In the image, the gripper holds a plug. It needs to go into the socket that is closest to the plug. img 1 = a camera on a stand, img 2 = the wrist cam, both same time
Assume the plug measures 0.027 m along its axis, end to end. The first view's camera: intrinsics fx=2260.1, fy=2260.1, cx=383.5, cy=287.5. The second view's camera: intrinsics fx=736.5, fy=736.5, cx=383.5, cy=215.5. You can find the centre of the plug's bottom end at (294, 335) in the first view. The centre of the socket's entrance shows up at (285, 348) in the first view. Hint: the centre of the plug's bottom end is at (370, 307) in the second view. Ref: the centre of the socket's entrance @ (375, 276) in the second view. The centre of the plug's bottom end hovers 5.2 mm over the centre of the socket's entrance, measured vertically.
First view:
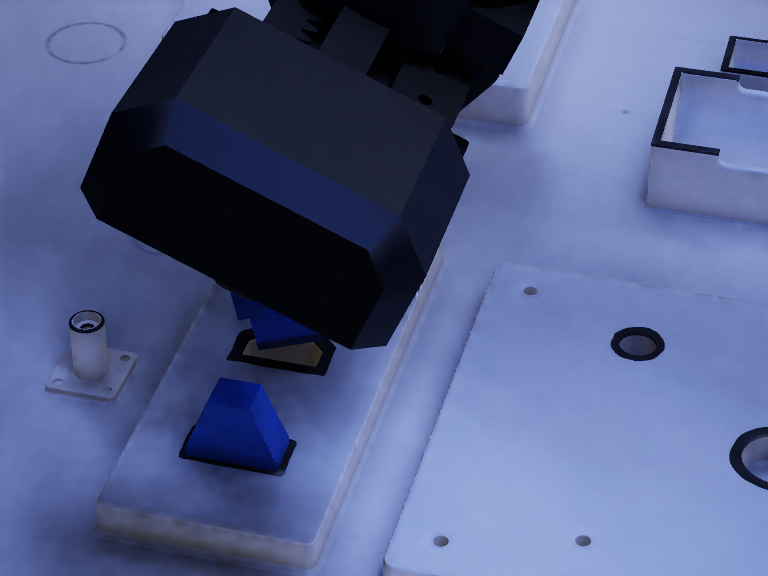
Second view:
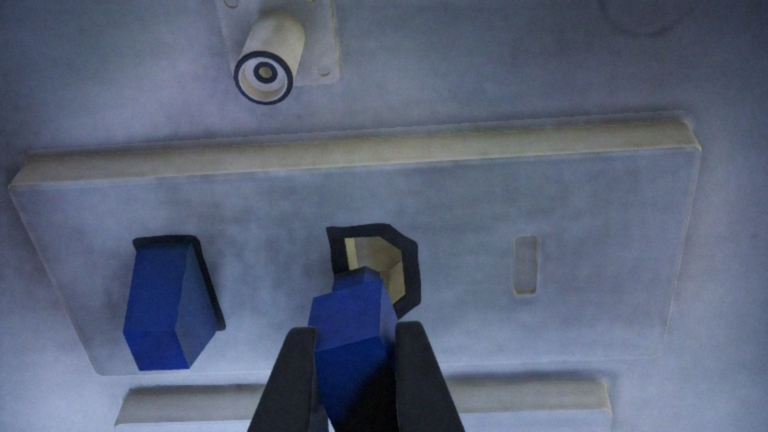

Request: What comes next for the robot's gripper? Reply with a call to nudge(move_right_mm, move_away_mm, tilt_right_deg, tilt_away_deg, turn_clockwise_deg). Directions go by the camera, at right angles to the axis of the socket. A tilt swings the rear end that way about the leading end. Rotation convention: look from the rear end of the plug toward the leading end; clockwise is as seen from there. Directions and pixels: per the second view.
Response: nudge(0.5, -2.9, 0, 13, 0)
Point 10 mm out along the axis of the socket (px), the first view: (283, 315)
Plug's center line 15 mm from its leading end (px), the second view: (366, 356)
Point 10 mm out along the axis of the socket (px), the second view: (372, 315)
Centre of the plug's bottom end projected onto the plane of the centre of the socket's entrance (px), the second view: (371, 287)
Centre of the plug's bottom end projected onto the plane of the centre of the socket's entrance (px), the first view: (295, 352)
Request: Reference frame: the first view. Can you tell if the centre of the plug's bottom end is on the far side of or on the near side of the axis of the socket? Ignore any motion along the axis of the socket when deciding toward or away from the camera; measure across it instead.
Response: Near side
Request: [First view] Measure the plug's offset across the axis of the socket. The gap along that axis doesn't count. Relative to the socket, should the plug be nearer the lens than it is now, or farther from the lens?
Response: Farther
